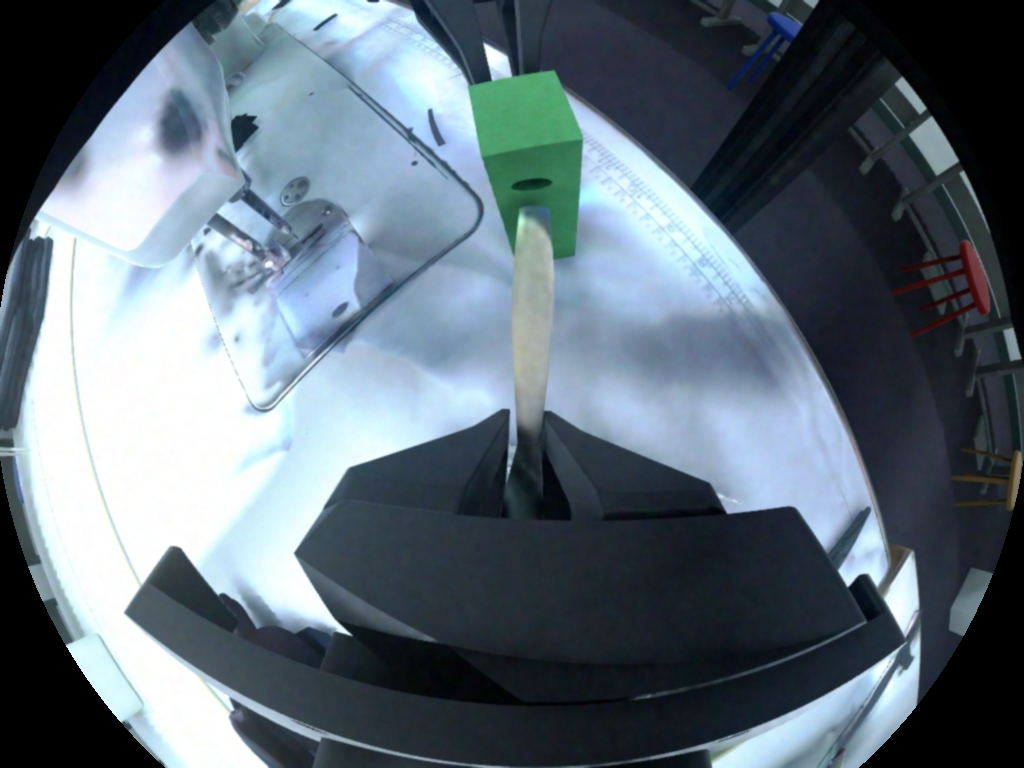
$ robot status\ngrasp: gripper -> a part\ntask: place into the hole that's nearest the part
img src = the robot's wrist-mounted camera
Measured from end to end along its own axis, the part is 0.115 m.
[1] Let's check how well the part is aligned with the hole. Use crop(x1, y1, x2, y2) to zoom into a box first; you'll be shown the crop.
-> crop(420, 160, 640, 380)
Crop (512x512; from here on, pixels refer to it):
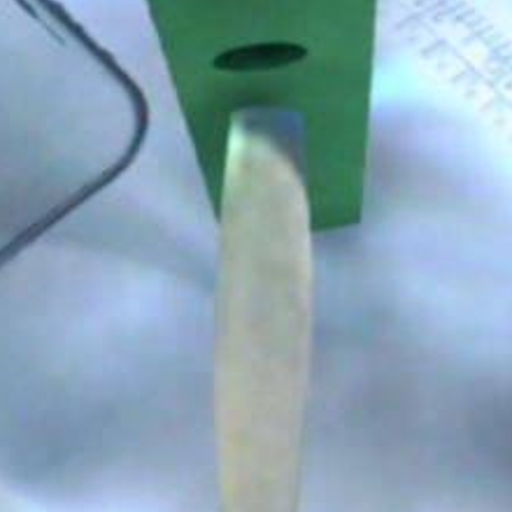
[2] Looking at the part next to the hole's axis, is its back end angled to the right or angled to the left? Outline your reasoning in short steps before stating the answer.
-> Leading end at [266, 114]
50 mm back along its center line: [259, 451]
If it were straight, that would be at [338, 445]
The difference has a component of 78.4 px to the left
At about 7.76 px/mm, that's 78.4 / 7.76 = 10.1 mm
Its back end leans asin(10.1 / 50) = 12° that way, so its leading end points to the right
Final answer: Left
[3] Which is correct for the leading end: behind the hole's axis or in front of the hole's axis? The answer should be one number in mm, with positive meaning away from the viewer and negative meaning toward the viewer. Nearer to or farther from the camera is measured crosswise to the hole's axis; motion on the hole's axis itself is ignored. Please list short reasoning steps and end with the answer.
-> Leading end at [266, 114], hole at [260, 57]
Gap along the axis ≈ 5.3 mm
Pushed straight in, it lands at [259, 86]
Its miss has a component of 28.0 px away from the viewer
Scale that way ≈ 3.84 px/mm
Offset = 28.0 / 3.84 = 7.3 mm
Final answer: 7.3
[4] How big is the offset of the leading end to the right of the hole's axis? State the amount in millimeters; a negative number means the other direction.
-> -1.1
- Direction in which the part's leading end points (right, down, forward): [0.03, -1.00, 0.07]
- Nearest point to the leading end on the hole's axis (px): [267, 86]
